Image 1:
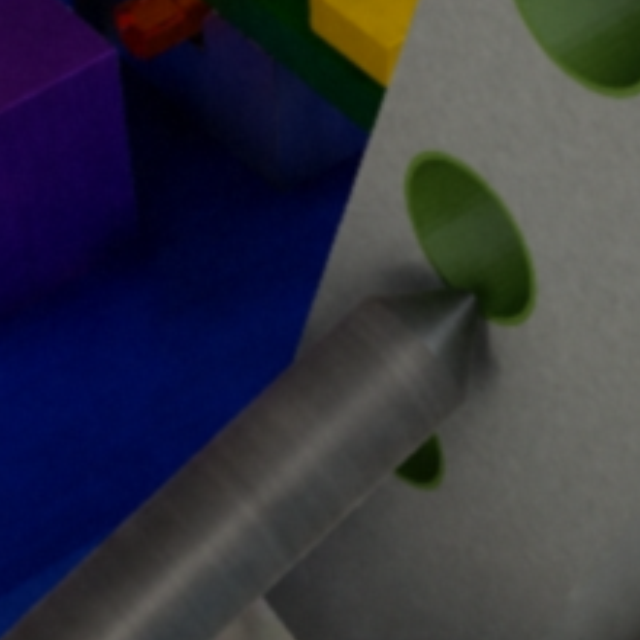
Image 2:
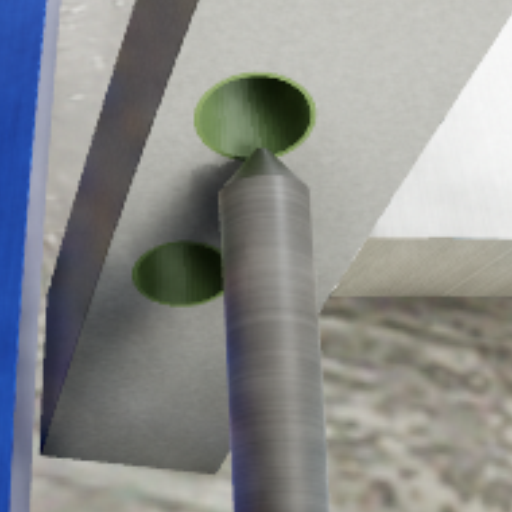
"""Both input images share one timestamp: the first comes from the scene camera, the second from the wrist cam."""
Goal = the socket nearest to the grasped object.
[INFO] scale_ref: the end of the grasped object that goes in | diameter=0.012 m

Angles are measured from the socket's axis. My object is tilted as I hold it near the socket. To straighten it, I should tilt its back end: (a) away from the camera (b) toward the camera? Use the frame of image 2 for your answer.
b

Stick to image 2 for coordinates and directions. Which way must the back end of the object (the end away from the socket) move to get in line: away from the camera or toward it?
Toward it

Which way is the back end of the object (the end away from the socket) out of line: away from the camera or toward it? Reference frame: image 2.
Away from the camera

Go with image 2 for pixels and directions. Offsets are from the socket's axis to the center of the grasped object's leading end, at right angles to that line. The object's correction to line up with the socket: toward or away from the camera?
Toward

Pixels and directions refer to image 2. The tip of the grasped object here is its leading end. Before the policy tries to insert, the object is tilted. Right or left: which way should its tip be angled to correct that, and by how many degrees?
Left, 2 degrees

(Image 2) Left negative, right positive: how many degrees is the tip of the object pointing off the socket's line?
2°

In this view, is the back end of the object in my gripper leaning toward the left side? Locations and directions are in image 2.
Yes
